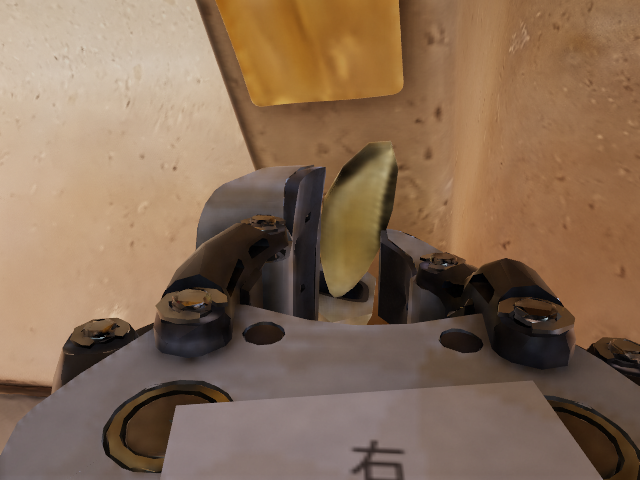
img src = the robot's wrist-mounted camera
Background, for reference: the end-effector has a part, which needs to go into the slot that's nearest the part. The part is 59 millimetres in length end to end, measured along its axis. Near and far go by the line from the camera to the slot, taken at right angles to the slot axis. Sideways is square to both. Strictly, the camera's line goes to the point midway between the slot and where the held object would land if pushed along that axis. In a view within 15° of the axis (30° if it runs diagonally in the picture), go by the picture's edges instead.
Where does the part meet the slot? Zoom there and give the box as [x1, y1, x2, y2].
[200, 160, 420, 380]
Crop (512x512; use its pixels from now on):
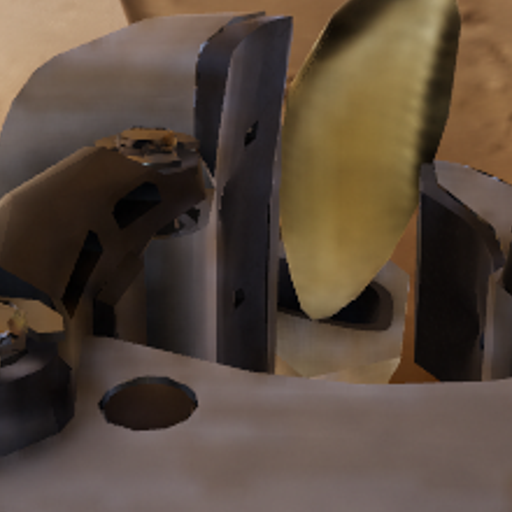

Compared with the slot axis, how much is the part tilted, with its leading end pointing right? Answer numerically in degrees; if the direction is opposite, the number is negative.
5

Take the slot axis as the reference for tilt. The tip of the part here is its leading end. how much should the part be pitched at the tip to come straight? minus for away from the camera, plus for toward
-5°

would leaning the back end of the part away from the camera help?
no

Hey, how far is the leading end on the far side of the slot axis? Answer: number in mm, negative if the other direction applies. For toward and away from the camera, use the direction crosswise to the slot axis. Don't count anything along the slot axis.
-5.2

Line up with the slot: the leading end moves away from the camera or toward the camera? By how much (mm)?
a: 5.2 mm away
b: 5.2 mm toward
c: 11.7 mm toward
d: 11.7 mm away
a

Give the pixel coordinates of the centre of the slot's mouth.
(320, 292)

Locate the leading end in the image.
(315, 316)

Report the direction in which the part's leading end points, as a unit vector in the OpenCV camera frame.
[-0.16, 0.71, 0.69]

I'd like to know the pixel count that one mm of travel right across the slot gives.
7.0

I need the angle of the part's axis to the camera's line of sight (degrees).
41 degrees

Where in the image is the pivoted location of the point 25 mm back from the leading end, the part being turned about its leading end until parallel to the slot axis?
(362, 207)

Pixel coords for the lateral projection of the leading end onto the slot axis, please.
(323, 286)

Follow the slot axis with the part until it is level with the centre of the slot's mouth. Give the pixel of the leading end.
(313, 322)
